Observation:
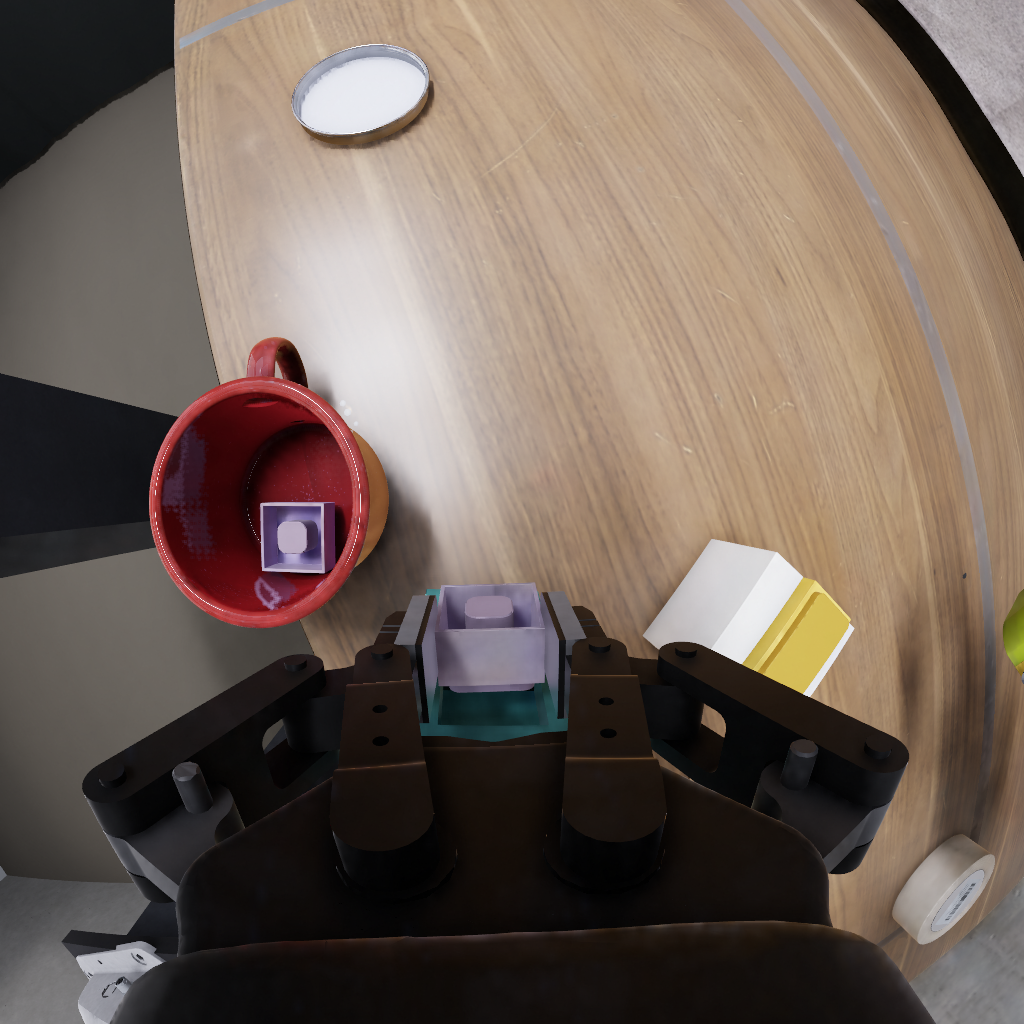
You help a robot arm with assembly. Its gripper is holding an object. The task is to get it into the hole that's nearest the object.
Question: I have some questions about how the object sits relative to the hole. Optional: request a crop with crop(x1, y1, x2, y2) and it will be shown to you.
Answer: crop(400, 570, 620, 790)
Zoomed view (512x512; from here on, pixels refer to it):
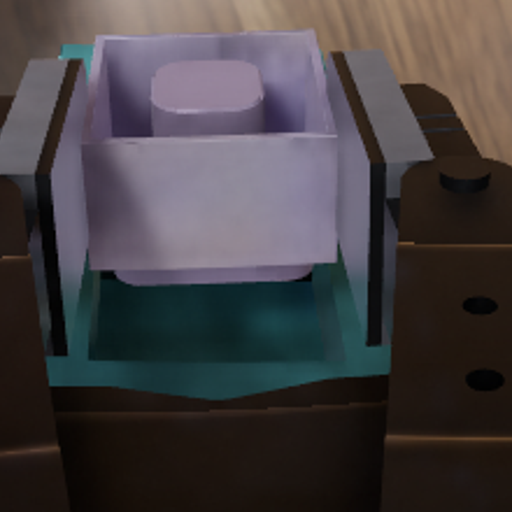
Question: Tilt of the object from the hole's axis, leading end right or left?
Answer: Right
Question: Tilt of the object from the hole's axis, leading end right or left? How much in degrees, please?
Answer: Right, 4°
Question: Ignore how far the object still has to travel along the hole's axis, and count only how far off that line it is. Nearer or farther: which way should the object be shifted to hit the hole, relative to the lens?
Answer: Farther
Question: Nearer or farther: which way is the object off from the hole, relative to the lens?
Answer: Nearer
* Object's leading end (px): (212, 229)
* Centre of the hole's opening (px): (213, 282)
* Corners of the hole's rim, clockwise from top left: (98, 211), (318, 214), (346, 360), (87, 360)
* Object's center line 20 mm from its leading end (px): (207, 107)
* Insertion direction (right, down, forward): [-0.05, 0.95, 0.32]
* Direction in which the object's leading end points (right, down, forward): [0.01, 0.96, 0.29]
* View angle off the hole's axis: 51°
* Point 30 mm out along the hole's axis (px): (220, 112)
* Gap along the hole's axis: 11.9 mm
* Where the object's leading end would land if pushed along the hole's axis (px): (210, 293)
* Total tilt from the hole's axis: 4°
